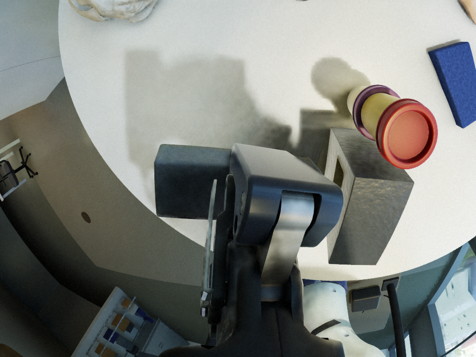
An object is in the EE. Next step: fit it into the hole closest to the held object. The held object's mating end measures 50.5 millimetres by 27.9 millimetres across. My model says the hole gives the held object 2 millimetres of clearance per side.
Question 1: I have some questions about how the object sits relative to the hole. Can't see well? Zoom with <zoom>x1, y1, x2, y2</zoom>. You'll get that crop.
<zoom>130, 10, 420, 300</zoom>
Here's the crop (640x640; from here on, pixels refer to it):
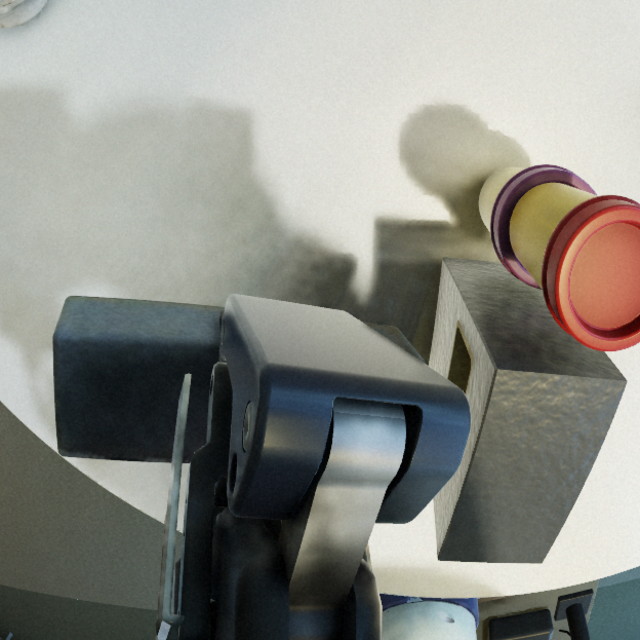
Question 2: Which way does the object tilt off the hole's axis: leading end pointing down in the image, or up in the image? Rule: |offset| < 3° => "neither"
neither
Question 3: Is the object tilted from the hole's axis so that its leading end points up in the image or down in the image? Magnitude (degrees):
Up, 1°
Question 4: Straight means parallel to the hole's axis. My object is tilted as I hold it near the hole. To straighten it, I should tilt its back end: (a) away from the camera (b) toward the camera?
a
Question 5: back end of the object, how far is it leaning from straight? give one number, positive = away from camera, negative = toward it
-27°
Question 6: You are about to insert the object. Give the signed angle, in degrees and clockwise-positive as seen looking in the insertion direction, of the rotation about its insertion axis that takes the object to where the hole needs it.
-3°
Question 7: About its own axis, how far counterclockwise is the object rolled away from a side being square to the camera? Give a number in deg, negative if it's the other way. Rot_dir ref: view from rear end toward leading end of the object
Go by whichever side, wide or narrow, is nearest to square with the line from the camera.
-36
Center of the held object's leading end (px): (391, 396)
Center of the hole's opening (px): (452, 402)
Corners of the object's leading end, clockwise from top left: (398, 325), (430, 363), (382, 465), (360, 422)
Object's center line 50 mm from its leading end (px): (272, 390)
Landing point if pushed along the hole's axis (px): (452, 401)
